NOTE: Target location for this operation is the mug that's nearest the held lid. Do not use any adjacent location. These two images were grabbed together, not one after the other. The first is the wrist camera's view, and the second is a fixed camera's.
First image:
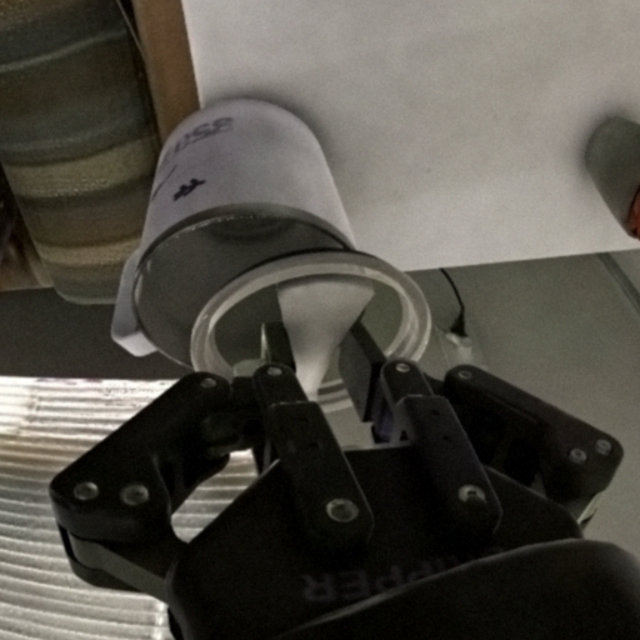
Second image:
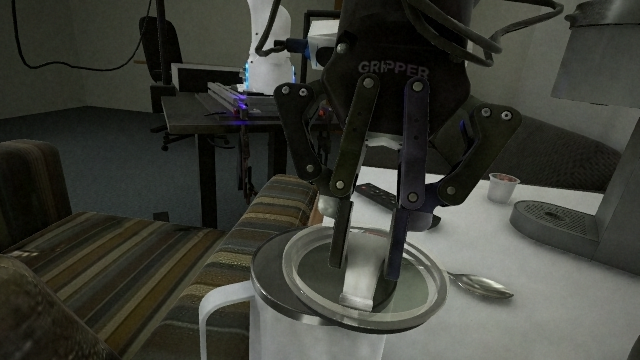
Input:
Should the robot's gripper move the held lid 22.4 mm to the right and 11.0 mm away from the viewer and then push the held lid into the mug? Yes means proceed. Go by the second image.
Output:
No. That move goes the wrong way. Shift the held lid 22.4 mm to the left and 11.0 mm away from the viewer. Then slide it straight in.

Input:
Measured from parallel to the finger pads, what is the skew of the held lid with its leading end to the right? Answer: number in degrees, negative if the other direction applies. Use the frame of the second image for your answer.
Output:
0
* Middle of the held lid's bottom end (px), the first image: (309, 332)
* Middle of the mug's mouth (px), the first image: (250, 311)
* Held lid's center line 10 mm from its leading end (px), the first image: (313, 353)
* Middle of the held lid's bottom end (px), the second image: (361, 275)
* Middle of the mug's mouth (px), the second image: (324, 261)
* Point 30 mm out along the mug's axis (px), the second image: (329, 217)
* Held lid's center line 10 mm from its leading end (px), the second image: (364, 260)
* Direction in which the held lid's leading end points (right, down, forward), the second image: [-0.09, 0.93, 0.34]
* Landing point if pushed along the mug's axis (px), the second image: (361, 279)
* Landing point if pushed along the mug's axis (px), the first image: (309, 327)

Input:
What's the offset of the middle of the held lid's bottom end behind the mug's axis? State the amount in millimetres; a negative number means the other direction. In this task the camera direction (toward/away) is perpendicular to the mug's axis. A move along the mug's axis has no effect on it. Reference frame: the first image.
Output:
12.8

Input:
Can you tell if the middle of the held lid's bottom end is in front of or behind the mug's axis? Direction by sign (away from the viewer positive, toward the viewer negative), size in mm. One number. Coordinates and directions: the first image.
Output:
12.8
